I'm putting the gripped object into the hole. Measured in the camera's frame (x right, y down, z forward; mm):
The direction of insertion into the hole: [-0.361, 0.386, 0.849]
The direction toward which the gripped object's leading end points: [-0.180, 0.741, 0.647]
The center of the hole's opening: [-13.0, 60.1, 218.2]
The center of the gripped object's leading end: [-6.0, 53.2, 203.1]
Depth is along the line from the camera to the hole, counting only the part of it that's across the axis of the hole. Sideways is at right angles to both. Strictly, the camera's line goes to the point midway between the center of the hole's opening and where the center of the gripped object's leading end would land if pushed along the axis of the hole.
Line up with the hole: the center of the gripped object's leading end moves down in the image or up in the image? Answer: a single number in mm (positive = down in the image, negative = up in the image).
-0.2

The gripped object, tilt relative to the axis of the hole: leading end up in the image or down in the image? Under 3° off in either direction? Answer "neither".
Down

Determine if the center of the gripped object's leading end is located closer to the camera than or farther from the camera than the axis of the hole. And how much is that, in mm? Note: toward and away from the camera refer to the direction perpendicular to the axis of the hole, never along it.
Farther, 0.5 mm
